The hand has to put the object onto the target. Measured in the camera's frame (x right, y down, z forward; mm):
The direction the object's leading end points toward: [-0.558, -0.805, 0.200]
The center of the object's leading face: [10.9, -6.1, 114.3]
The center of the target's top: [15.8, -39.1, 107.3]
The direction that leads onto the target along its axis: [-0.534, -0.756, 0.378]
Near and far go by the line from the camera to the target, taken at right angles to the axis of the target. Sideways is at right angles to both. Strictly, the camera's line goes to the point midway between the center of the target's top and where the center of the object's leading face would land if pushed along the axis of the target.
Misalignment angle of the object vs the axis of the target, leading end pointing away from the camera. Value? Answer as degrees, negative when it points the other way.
-10

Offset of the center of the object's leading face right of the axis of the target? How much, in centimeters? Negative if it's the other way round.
-2.6

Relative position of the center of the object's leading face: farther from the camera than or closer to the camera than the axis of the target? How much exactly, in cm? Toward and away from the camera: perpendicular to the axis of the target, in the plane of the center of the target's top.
farther, 1.0 cm
